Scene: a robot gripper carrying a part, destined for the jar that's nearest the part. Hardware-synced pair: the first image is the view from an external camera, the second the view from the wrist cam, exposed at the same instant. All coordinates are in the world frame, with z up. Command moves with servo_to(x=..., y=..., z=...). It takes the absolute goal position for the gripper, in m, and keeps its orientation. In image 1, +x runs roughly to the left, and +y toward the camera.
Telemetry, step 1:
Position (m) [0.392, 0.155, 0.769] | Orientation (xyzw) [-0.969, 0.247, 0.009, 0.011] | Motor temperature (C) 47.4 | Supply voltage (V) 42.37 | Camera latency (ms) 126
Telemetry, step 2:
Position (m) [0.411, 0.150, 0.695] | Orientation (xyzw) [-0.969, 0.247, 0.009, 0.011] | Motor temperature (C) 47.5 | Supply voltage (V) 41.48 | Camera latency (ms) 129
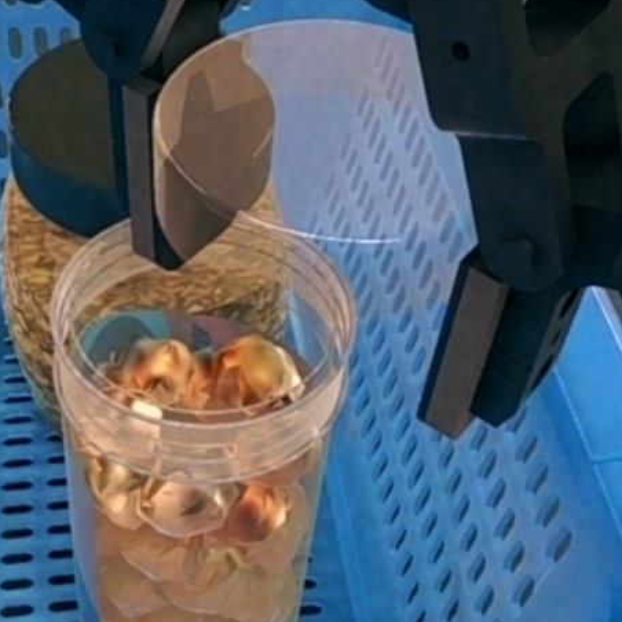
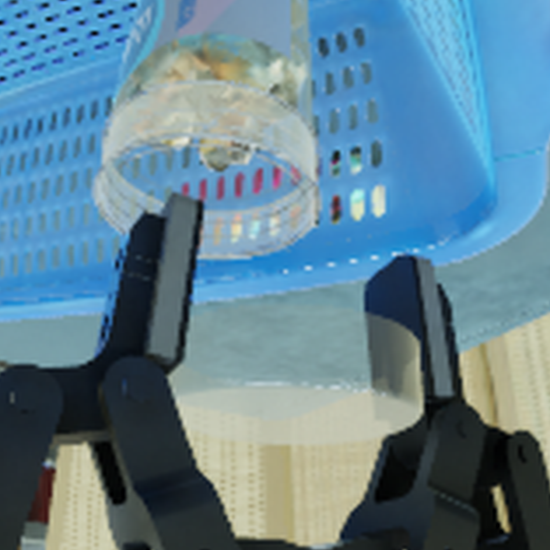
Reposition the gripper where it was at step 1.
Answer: servo_to(x=0.392, y=0.155, z=0.769)
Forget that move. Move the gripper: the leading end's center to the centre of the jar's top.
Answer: servo_to(x=0.431, y=0.145, z=0.660)
